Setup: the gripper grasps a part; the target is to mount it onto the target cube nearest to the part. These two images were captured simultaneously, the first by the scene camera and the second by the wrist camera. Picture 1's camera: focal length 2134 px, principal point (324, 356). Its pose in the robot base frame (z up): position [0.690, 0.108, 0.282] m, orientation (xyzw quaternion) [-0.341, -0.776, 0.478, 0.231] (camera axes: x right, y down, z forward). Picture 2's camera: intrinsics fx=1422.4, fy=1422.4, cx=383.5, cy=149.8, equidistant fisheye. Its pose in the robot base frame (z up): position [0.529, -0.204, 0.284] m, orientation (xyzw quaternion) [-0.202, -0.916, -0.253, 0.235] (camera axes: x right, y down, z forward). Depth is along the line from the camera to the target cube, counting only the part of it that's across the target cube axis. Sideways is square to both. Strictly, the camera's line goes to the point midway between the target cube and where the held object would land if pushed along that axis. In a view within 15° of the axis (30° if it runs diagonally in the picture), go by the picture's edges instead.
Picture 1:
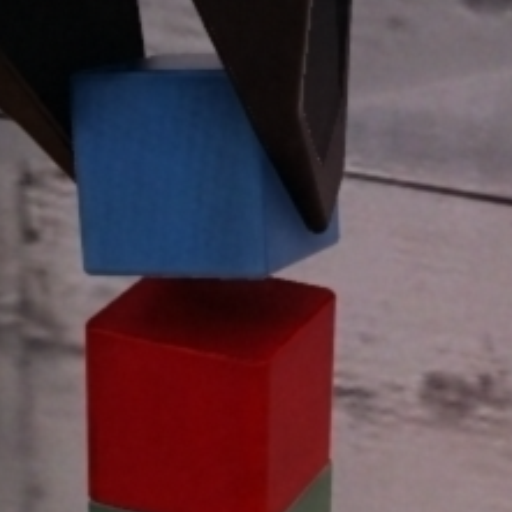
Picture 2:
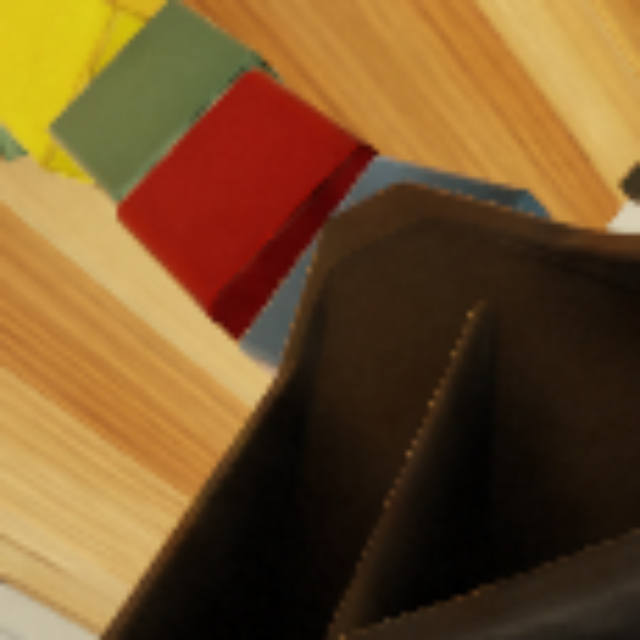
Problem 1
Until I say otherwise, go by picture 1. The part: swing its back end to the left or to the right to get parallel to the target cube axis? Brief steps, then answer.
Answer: Leading end at (214, 260)
20 mm back along its center line: (206, 123)
If it were straight, that would be at (216, 131)
The difference has a component of 10.3 px to the left
At about 6.98 px/mm, that's 10.3 / 6.98 = 1.5 mm
Its back end leans asin(1.5 / 20) = 4° that way, so its leading end points to the right
Answer: right
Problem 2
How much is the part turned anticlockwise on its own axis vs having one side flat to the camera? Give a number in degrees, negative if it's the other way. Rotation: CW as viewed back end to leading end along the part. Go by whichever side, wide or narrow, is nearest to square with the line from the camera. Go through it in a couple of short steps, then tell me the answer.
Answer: Across its leading end, its midline runs from (126, 258) to (306, 261)
Square to the camera, that would run from (116, 266) to (313, 254)
So it's rolled about 25° clockwise
Answer: -25
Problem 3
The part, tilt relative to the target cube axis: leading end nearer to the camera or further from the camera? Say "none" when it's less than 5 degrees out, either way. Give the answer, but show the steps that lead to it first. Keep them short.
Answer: If it were straight, the part would be seen about 67° from end-on
It's seen about 80° from end-on
Its back end leans 80 - 67 = 13° further from the camera, so its leading end points nearer to the camera
Answer: nearer
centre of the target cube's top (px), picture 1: (213, 306)
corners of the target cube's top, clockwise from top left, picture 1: (76, 324), (167, 253), (343, 288), (264, 365)
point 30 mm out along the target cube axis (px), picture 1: (215, 113)
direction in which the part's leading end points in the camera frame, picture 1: [0.05, 0.98, 0.21]
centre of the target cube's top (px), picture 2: (346, 287)
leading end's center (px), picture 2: (377, 313)
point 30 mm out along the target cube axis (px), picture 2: (483, 404)
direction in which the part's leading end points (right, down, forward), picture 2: [-0.56, -0.13, 0.82]
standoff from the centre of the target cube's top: 7.4 mm
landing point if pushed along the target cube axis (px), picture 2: (347, 287)
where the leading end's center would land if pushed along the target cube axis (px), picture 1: (214, 306)
